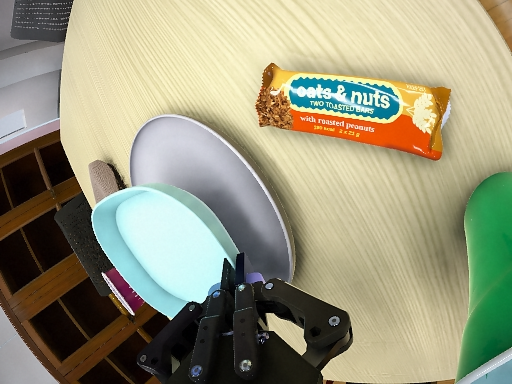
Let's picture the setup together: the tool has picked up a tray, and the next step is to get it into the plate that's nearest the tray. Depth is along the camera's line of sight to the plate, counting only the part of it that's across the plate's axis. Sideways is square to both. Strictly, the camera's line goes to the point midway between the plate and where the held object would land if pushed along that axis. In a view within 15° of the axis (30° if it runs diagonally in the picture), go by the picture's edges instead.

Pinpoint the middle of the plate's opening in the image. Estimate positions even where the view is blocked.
(189, 227)
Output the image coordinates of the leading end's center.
(177, 255)
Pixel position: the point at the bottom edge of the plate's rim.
(255, 308)
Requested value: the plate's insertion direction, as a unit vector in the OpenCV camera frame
[0.54, -0.42, 0.73]
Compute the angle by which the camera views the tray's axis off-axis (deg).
57°
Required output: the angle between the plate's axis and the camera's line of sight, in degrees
62°
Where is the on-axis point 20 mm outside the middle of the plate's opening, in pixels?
(177, 236)
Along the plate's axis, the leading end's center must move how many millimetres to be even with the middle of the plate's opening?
34.7 mm
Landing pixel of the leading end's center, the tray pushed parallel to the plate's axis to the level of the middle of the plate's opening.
(199, 238)
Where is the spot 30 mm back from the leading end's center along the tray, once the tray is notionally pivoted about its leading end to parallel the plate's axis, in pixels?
(157, 271)
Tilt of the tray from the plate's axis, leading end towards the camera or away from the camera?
away
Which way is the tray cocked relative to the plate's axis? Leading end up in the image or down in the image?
up
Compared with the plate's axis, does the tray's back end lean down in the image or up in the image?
down
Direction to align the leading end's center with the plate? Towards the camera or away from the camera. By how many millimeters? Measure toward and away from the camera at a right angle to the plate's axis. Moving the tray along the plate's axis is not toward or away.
Unclear from this view: probably between 2.0 mm towards and 9.0 mm away. I'd look again from closer, or from another side.
